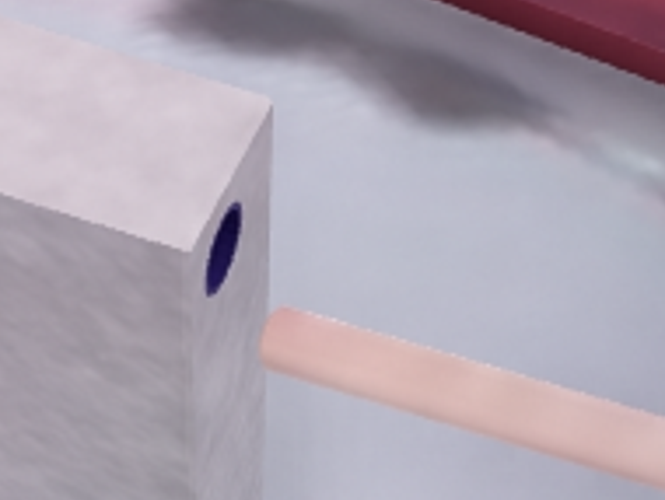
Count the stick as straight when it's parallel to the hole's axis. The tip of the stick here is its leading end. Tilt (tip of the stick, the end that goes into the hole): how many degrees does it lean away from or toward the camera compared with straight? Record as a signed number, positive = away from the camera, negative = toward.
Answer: 8°

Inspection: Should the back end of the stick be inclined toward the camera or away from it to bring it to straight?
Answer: The back end should be inclined 8° away from the camera.

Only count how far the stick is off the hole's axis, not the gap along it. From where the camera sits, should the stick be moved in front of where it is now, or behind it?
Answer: behind

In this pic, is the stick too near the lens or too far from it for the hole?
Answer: Too near

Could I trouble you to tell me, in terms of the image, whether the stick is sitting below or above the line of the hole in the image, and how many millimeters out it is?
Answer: Below, 4.4 mm

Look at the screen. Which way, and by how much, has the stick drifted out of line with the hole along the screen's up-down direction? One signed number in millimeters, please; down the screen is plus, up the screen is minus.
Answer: +4.4 mm

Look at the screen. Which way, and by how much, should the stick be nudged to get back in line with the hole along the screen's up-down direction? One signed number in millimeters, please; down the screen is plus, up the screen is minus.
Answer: -4.4 mm
